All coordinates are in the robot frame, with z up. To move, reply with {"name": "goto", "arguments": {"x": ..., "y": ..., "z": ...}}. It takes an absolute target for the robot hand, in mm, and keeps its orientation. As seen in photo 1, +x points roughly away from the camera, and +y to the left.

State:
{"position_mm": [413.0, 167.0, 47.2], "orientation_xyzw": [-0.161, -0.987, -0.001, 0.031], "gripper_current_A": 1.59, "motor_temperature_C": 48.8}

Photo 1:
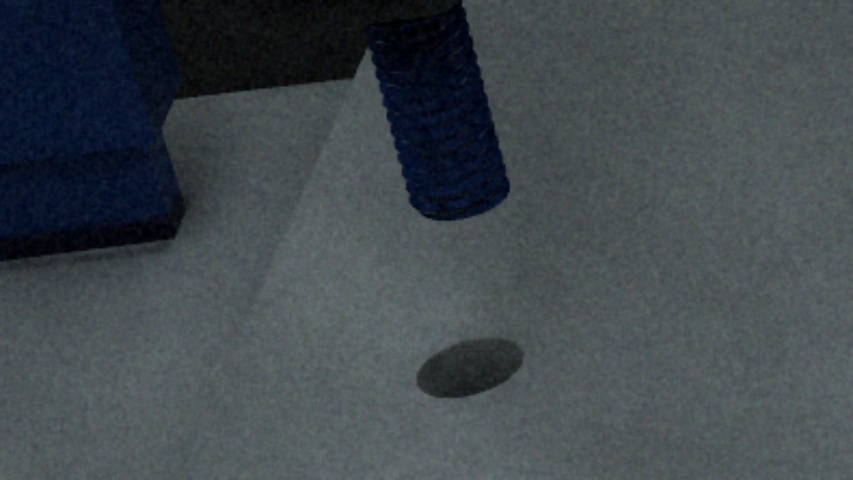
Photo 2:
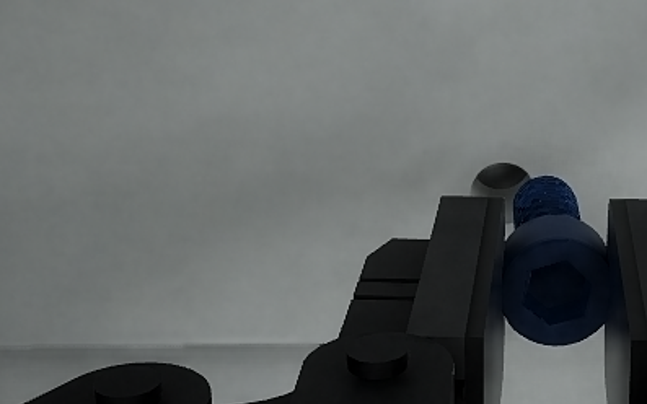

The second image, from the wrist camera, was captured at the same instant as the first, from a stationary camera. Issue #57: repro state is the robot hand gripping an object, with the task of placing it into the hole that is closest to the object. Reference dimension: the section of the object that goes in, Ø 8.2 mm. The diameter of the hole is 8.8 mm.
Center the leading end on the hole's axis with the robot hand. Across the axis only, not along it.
{"name": "goto", "arguments": {"x": 419.3, "y": 170.4, "z": 47.2}}

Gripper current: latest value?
1.59 A
